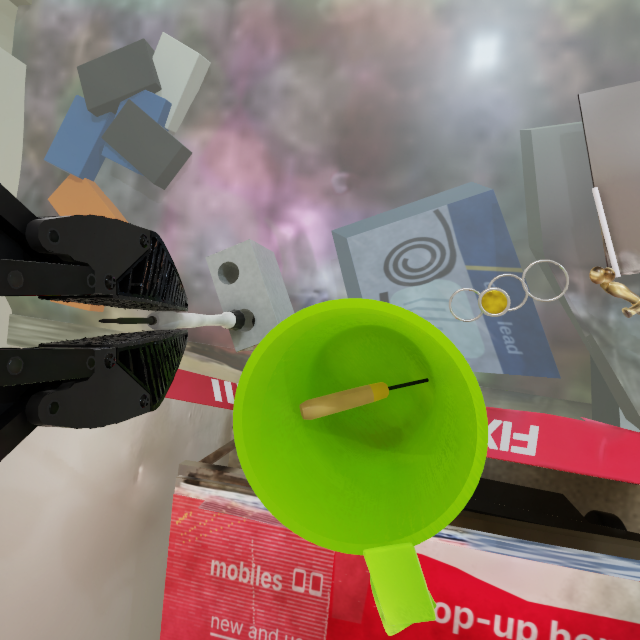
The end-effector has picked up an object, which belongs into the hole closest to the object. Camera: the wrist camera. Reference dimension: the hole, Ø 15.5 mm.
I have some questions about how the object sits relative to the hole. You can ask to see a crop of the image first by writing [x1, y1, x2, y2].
[180, 260, 280, 360]
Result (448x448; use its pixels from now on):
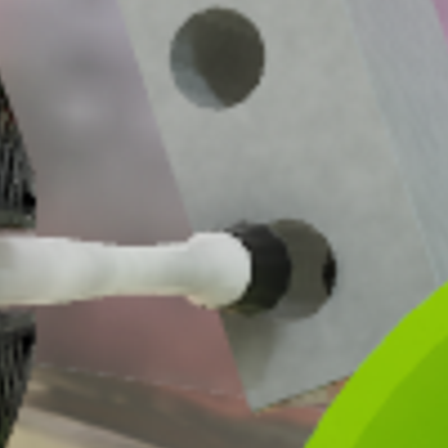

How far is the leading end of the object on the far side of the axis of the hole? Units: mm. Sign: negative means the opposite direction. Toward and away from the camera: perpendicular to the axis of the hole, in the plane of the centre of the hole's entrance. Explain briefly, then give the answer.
Leading end at (250, 269), hole at (286, 270)
Gap along the axis ≈ 3.3 mm
Pushed straight in, it lands at (258, 269)
Its miss has a component of 28.1 px away from the camera
Scale that way ≈ 6.27 px/mm
Offset = 28.1 / 6.27 = 4.5 mm
=> 4.5

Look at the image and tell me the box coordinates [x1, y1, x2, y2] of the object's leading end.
[204, 221, 295, 317]

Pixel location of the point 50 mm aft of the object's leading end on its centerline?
(93, 270)
